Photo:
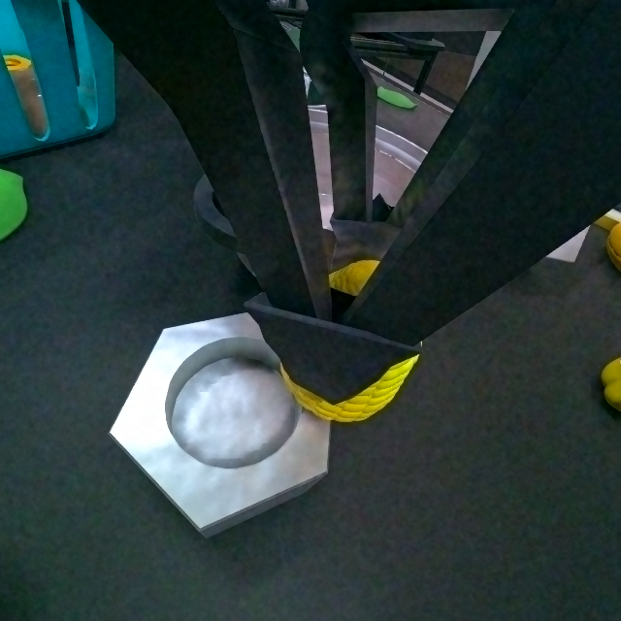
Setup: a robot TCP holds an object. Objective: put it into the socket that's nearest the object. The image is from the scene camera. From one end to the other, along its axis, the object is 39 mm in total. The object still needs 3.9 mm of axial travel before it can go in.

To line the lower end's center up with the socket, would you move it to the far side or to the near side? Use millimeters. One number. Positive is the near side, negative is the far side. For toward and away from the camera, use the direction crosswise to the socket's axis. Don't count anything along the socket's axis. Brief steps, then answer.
Lower end at (337,364), socket at (238,393)
Gap along the axis ≈ 3.9 mm
Pushed straight in, it lands at (334,370)
Its miss has a component of 54.4 px to the far side
Scale that way ≈ 3.01 px/mm
Offset = 54.4 / 3.01 = 18.1 mm
=> 18.1

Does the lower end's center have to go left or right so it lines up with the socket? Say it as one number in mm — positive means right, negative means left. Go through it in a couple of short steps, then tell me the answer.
Lower end at (337,364), socket at (238,393)
Gap along the axis ≈ 3.9 mm
Pushed straight in, it lands at (334,370)
Its miss has a component of 82.4 px right
Scale that way ≈ 3.27 px/mm
Offset = 82.4 / 3.27 = 25.2 mm
=> -25.2

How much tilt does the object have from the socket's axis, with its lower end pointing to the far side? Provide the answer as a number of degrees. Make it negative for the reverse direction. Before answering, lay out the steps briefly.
If it were straight, the object would be seen about 33° from end-on
It's seen about 34° from end-on
Its tail end leans 34 - 33 = 1° to the far side, so its lower end points to the near side
=> -1

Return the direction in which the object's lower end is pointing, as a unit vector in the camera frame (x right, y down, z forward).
[-0.22, 0.61, 0.76]

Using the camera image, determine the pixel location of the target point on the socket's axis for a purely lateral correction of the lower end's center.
(238,388)
